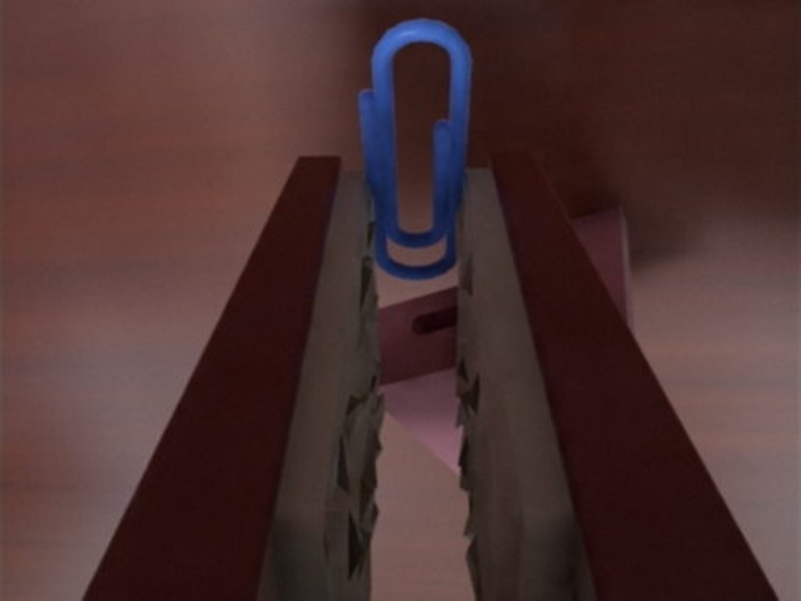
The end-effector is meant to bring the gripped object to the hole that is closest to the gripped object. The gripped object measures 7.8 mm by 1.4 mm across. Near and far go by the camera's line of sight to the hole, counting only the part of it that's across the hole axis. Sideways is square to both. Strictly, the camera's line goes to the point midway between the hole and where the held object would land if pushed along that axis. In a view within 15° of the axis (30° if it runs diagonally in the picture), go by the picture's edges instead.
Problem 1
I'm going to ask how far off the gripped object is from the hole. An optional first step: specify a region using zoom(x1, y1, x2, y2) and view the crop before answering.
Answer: zoom(120, 0, 620, 500)
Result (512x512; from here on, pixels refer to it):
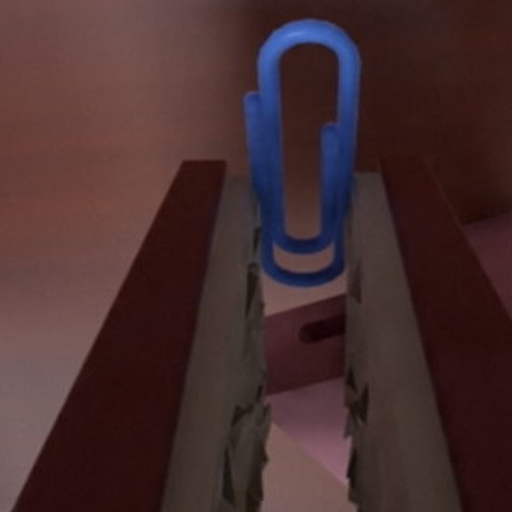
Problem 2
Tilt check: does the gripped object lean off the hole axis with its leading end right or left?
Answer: Left
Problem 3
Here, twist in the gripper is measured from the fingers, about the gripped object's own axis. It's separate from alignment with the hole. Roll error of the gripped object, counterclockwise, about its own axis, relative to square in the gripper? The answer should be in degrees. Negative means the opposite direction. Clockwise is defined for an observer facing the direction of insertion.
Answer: -1
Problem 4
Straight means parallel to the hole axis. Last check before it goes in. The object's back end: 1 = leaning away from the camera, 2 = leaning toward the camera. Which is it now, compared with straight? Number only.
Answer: 2
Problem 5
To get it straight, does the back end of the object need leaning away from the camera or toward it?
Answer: Away from the camera
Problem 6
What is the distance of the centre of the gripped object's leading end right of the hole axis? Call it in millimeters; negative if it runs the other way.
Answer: -0.1
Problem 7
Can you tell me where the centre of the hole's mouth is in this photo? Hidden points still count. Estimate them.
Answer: (339, 324)
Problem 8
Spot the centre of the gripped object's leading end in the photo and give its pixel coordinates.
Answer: (304, 284)
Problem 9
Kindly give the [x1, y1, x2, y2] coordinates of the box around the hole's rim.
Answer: [298, 305, 381, 344]
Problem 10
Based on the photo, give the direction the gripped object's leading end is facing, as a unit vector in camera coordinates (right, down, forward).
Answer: [0.03, 0.56, 0.83]
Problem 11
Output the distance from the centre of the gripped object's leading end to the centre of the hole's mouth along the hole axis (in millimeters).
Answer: 7.0 mm
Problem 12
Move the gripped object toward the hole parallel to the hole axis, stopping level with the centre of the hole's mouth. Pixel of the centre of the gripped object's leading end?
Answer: (337, 324)
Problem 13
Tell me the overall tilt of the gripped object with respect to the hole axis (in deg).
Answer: 26°
